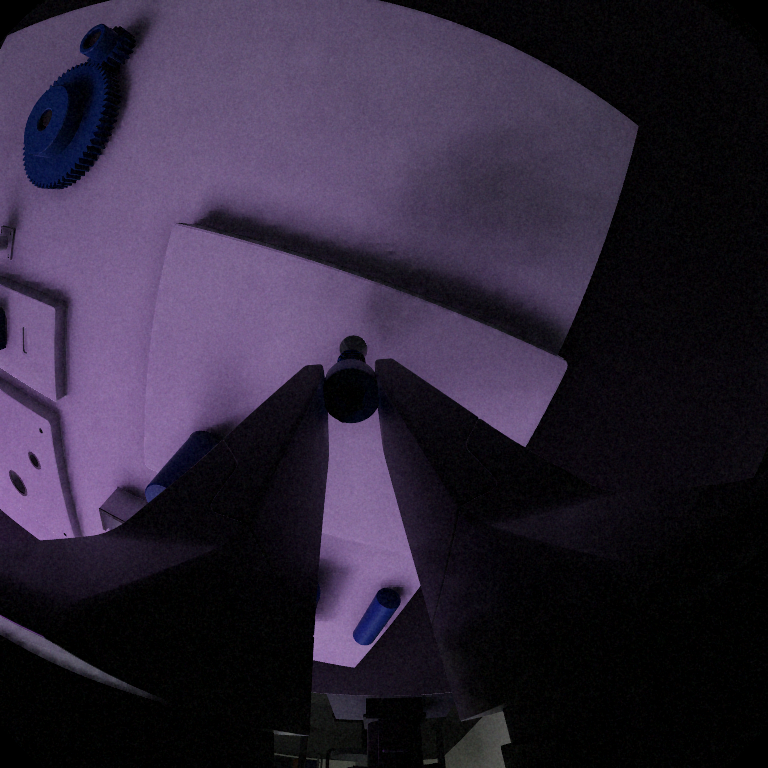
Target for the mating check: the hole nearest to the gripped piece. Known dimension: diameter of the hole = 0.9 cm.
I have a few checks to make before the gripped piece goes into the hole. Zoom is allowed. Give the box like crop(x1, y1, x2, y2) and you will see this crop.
crop(300, 320, 420, 440)
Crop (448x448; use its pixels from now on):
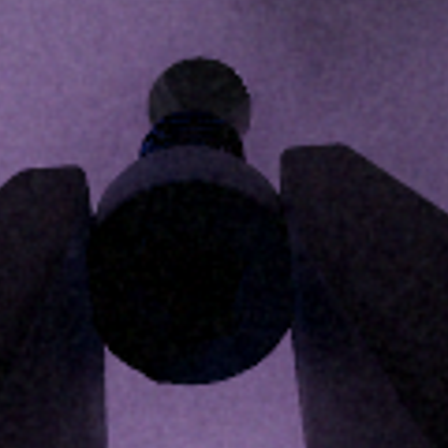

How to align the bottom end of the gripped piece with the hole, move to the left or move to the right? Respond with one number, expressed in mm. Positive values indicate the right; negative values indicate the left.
-0.4

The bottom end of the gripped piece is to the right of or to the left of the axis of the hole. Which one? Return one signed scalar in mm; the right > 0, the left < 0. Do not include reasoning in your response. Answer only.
0.4

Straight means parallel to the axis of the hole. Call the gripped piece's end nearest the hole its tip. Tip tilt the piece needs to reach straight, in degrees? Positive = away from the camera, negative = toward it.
-3°

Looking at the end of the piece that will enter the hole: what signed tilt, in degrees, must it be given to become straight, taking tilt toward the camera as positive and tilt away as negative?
3°

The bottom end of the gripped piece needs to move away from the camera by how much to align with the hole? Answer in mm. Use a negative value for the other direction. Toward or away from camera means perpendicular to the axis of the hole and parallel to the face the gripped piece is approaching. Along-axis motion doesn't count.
-0.5

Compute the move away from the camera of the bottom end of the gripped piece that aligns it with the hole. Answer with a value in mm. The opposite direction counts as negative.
-0.5

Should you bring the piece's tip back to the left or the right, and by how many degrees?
The right, 3°

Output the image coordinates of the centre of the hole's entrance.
[200, 108]

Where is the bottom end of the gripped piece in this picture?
[192, 159]

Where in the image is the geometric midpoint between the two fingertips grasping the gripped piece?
[169, 236]

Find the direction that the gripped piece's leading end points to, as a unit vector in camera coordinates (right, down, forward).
[-0.07, -0.31, 0.95]

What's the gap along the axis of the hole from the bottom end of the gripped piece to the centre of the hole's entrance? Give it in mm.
12.9 mm

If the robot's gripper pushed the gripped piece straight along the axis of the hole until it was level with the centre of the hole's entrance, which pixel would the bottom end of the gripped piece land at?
[202, 115]
